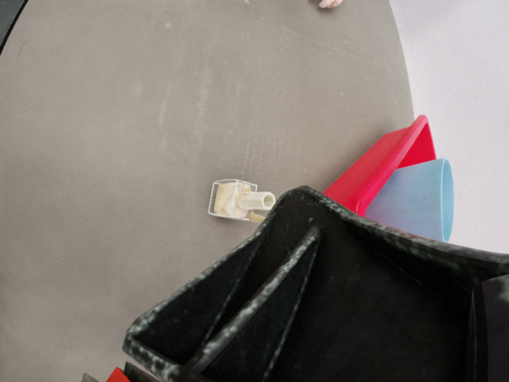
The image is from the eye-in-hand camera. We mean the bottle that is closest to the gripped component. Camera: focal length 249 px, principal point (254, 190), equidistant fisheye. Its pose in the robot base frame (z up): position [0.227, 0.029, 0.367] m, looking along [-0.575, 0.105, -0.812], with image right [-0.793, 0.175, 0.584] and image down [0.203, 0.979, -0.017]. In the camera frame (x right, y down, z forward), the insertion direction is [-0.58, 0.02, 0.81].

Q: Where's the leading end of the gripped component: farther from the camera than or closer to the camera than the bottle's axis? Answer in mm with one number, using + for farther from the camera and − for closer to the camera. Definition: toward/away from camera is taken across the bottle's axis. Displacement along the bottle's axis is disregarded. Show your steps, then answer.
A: Leading end at (249, 216), bottle at (268, 201)
Gap along the axis ≈ 9.2 mm
Pushed straight in, it lands at (240, 215)
Its miss has a component of 27.6 px closer to the camera
Scale that way ≈ 1.38 px/mm
Offset = 27.6 / 1.38 = 20.0 mm
Answer: -20.0

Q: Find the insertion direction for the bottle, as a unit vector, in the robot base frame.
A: [0.00, 0.00, -1.00]

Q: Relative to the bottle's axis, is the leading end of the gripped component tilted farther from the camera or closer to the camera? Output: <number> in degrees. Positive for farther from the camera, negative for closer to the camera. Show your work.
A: If it were straight, the gripped component would be seen about 35° from end-on
It's seen about 30° from end-on
Its back end leans 35 - 30 = 5° closer to the camera, so its leading end points farther from the camera
Answer: 5

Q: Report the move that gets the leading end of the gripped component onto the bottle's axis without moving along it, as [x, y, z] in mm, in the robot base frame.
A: [-22.0, -3.3, 0.0]

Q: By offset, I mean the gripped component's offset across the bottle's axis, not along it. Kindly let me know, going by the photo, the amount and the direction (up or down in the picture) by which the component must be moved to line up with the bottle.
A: Up, 9.6 mm

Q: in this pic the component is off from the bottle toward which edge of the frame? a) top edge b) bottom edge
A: b

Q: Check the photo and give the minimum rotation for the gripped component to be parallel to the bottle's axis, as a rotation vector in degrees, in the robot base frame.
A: [1, -5, 0]

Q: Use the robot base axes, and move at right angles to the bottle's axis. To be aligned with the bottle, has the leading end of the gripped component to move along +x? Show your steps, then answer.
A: Move down in the image ≈ -9.6 mm, along [0.29, 0.96, 0.00]
Move farther from the camera ≈ 20.1 mm, along [-0.96, 0.29, 0.00]
x: -9.6 × 0.29 + 20.1 × -0.96 = -22.1 mm
Answer: No
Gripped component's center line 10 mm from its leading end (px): (259, 218)
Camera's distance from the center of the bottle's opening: 15.3 cm
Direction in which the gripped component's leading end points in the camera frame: [-0.51, -0.02, 0.86]
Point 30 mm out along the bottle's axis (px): (304, 201)
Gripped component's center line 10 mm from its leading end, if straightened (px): (260, 217)
